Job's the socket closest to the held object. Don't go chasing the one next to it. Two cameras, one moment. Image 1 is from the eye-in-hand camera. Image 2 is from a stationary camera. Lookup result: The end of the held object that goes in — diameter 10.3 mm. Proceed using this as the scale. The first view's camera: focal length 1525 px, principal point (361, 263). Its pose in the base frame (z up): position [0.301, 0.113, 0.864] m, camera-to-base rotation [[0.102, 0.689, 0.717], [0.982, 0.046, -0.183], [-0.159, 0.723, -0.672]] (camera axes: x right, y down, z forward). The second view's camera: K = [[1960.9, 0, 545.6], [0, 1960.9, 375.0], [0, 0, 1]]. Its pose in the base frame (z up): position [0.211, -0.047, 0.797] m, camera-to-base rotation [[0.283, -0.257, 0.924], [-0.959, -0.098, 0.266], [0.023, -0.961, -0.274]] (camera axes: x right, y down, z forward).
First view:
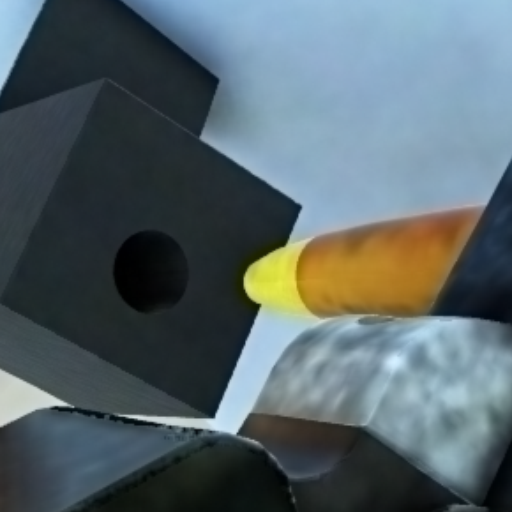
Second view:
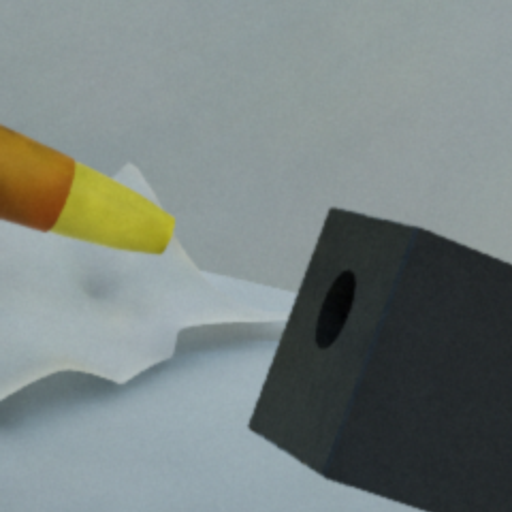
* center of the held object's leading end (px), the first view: (260, 282)
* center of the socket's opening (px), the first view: (151, 272)
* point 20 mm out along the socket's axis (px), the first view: (230, 263)
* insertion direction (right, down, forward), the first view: [-0.59, 0.06, 0.81]
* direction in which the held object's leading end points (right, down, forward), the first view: [-0.59, 0.06, 0.80]
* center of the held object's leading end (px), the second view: (170, 237)
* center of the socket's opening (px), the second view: (335, 309)
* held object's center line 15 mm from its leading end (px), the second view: (58, 195)
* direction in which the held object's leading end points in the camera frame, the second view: [0.84, 0.32, 0.43]
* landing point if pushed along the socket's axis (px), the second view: (331, 298)
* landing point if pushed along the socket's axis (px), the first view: (166, 290)

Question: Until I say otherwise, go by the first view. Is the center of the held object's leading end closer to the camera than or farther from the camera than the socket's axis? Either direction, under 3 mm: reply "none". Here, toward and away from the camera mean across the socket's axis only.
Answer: none

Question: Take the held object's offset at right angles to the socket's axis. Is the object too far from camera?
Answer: Yes

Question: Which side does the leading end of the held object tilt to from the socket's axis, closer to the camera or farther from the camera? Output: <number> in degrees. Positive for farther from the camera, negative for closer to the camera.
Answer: 0
